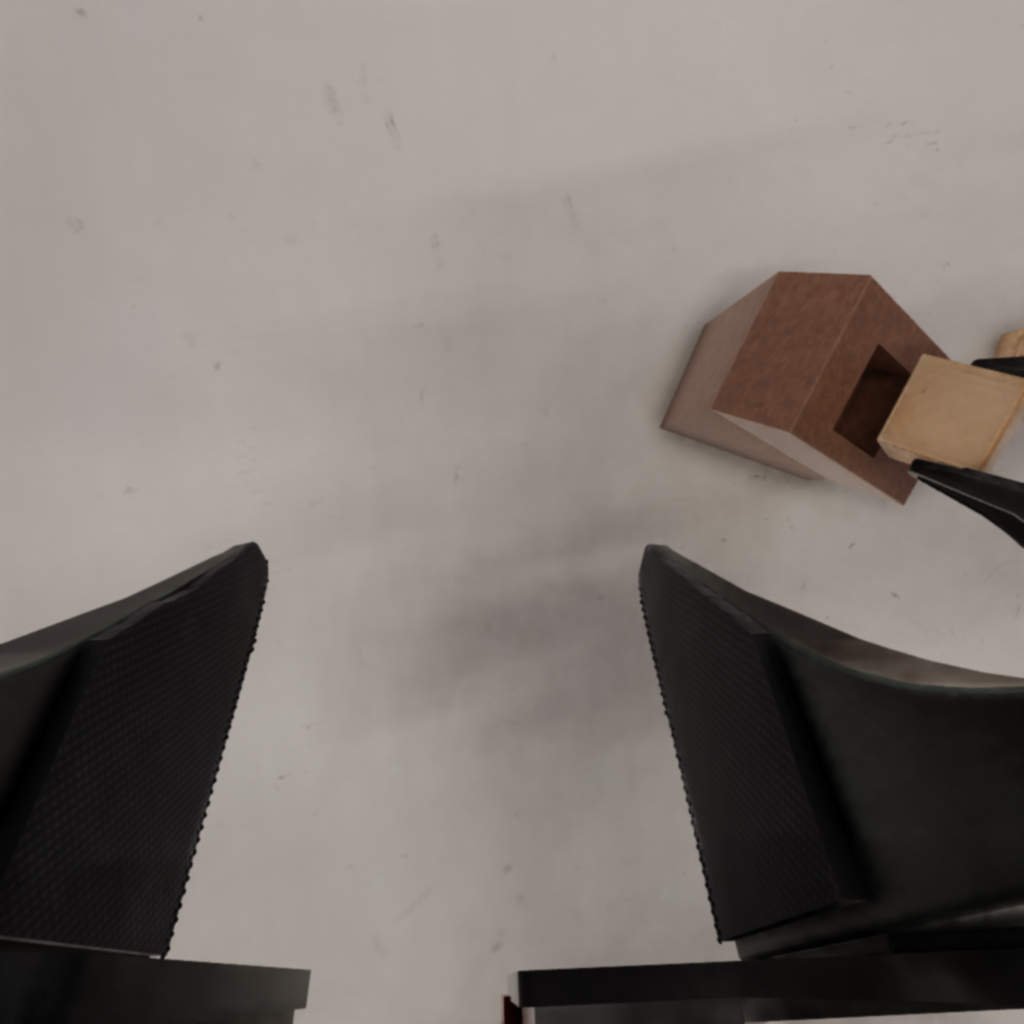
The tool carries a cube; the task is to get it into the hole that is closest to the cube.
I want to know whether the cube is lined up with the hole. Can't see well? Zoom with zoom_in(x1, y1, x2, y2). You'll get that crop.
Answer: zoom_in(764, 260, 1024, 520)
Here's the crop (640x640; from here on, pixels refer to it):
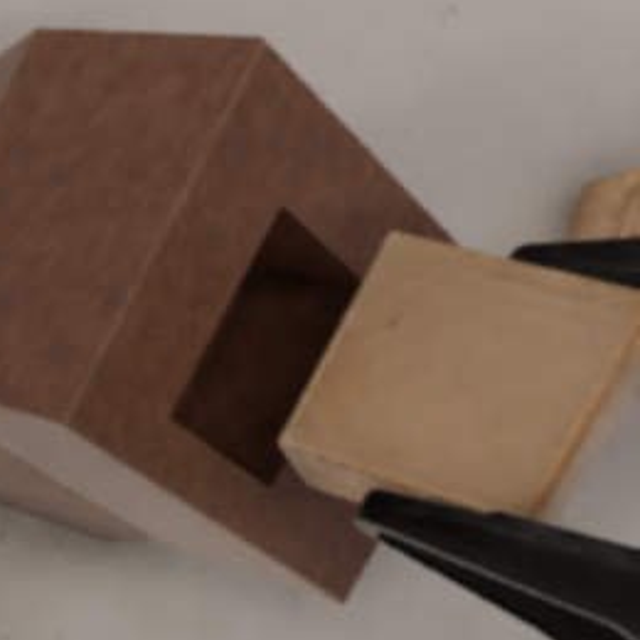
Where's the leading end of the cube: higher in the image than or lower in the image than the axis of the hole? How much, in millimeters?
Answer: 0 mm
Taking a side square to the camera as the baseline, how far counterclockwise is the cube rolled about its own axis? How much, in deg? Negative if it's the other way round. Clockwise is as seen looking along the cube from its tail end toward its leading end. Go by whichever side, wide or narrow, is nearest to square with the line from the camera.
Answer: -11.1
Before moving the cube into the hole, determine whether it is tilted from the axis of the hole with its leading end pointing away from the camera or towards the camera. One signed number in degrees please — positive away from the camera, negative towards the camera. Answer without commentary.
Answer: -18.0
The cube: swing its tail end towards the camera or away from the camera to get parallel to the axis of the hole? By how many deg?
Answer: 18.0 deg towards
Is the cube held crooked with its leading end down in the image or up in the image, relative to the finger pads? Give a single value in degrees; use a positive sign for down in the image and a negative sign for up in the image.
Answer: 0.8
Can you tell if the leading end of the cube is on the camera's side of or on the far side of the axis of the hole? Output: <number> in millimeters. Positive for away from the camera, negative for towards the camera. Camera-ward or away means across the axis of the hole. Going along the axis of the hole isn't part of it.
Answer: -2
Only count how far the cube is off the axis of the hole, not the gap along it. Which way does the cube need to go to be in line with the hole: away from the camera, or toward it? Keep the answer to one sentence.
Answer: It needs to go away from the camera.
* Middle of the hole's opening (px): [275, 354]
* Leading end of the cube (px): [343, 365]
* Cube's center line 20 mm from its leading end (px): [505, 412]
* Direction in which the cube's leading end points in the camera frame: [-0.69, -0.41, 0.59]
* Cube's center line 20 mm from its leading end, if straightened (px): [495, 398]
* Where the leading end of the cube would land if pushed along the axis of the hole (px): [269, 349]
